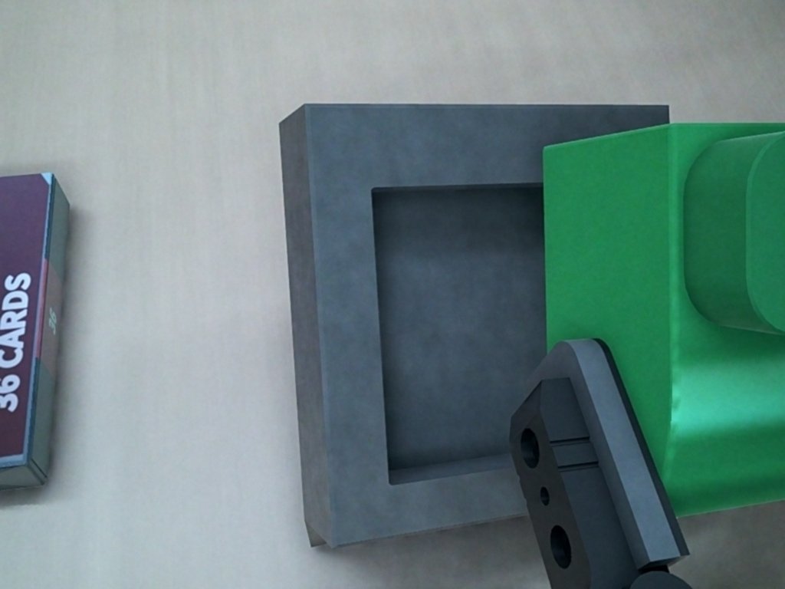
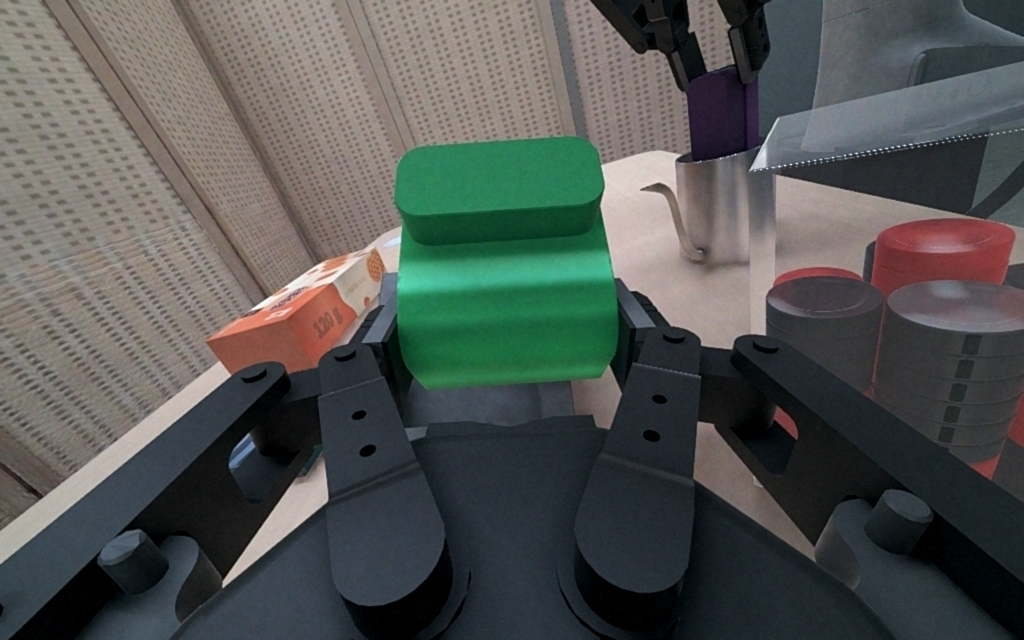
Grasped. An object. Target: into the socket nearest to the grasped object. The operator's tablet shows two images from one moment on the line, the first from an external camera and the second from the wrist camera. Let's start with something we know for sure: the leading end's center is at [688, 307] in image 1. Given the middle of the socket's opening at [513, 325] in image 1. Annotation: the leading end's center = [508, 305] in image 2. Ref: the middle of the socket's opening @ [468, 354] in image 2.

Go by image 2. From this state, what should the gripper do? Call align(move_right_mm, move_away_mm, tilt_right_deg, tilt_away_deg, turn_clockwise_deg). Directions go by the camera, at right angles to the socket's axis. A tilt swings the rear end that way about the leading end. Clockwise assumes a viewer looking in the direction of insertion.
align(-19.6, -1.7, 2, 3, 0)

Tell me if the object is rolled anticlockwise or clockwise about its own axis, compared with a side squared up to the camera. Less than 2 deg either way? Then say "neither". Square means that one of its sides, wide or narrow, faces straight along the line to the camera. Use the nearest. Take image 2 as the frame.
neither
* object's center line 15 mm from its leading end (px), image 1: [741, 314]
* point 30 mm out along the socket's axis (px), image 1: [585, 333]
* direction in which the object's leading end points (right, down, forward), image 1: [-0.32, -0.07, 0.95]
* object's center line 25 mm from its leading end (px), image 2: [505, 270]
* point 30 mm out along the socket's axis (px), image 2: [460, 324]
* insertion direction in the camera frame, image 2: [0.01, 0.48, 0.88]
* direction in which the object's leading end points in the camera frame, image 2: [0.03, 0.43, 0.90]
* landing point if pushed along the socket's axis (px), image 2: [509, 344]
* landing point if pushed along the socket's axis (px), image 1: [586, 302]
